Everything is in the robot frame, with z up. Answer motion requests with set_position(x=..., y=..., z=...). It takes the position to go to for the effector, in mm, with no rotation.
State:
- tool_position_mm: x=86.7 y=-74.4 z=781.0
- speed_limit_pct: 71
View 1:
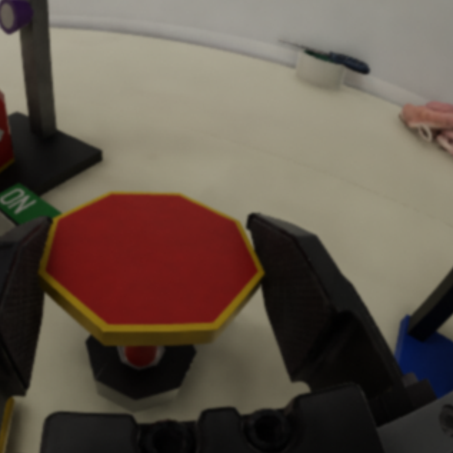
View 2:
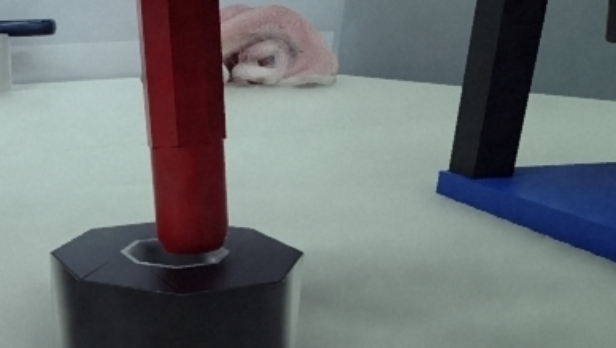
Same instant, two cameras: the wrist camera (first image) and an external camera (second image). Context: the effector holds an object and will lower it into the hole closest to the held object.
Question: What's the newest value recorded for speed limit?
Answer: 71%
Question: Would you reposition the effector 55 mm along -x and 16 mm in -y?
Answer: set_position(x=31.7, y=-90.4, z=781.0)
